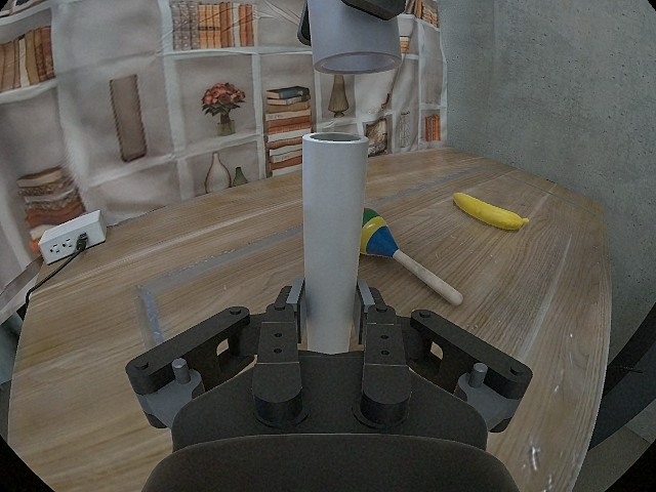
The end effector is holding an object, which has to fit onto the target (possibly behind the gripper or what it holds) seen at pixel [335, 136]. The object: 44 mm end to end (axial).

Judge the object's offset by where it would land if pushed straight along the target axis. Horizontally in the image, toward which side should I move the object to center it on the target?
The left.
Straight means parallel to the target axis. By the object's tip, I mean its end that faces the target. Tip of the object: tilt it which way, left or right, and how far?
6° to the left
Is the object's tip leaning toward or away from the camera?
It's leaning toward the camera.
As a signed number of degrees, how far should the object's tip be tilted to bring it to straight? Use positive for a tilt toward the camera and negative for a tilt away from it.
-10°
